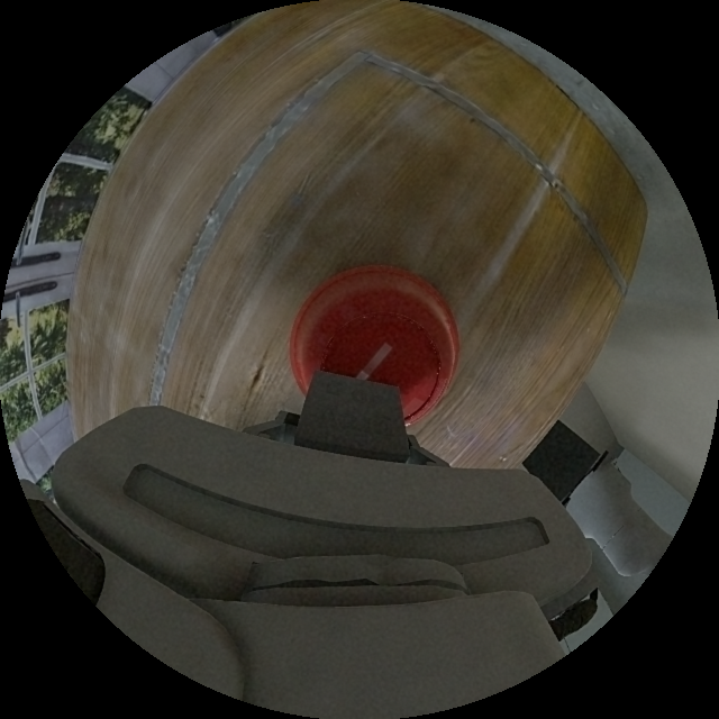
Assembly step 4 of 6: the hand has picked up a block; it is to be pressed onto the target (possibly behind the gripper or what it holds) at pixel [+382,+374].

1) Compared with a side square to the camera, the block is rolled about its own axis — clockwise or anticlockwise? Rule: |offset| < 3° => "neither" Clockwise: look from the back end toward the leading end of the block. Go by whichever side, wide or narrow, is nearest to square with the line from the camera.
Clockwise
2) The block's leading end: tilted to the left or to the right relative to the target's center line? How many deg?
Right, 3.3°
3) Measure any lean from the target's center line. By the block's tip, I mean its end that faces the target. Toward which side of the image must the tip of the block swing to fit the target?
Left
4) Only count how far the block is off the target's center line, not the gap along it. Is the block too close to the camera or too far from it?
Too far
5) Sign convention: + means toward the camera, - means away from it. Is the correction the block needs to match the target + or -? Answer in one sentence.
The correction is +.
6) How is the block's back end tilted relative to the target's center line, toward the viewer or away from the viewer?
Away
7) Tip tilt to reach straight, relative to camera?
14.3° away from the camera.
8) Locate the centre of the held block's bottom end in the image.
(348, 409)
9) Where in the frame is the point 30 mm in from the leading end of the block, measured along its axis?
(345, 444)
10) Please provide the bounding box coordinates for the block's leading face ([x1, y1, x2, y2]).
[305, 368, 399, 440]
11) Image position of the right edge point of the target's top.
(428, 369)
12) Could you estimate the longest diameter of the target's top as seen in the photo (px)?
93 px
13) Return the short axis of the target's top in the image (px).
87 px
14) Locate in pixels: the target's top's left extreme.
(334, 378)
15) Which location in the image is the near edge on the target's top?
(378, 327)
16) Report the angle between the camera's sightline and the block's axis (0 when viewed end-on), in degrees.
42.9°
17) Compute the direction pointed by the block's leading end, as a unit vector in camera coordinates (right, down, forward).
[0.02, -0.52, 0.85]
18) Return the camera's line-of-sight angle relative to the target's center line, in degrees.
21.0°
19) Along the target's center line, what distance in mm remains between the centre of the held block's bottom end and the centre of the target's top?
23.0 mm
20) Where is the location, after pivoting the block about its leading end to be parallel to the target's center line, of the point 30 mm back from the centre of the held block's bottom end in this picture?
(347, 434)
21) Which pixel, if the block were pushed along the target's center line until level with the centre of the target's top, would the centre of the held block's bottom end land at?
(349, 395)
